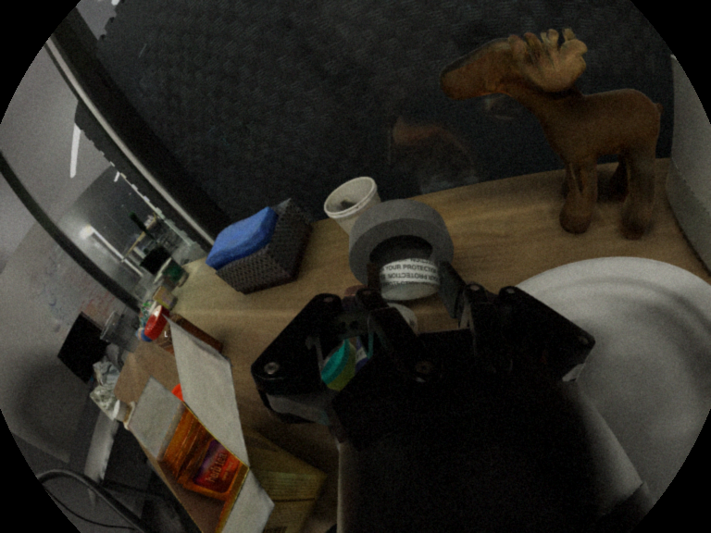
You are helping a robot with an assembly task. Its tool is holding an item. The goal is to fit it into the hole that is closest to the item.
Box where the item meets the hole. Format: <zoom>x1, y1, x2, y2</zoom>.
<zoom>320, 200, 460, 340</zoom>
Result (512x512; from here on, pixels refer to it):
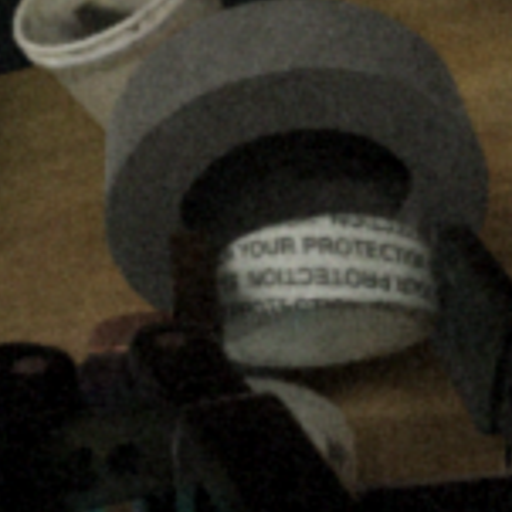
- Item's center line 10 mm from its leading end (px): [324, 309]
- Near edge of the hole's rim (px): [283, 131]
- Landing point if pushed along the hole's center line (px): [312, 221]
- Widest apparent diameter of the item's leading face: 217 px
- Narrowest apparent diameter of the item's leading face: 79 px
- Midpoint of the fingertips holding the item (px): [318, 276]
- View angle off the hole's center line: 46 deg
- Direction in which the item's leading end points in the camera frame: [-0.04, -0.92, 0.39]

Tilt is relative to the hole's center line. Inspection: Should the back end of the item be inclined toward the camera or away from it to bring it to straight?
The back end should be inclined 21° toward the camera.

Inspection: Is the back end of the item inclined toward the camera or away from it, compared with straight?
The back end is inclined 21° away from the camera.
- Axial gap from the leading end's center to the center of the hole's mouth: 8.8 mm
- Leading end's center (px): [318, 256]

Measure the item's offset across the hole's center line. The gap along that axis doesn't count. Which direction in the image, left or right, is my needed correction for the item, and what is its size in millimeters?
Left, 2.3 mm

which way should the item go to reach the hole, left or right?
left
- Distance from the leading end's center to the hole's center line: 2.3 mm
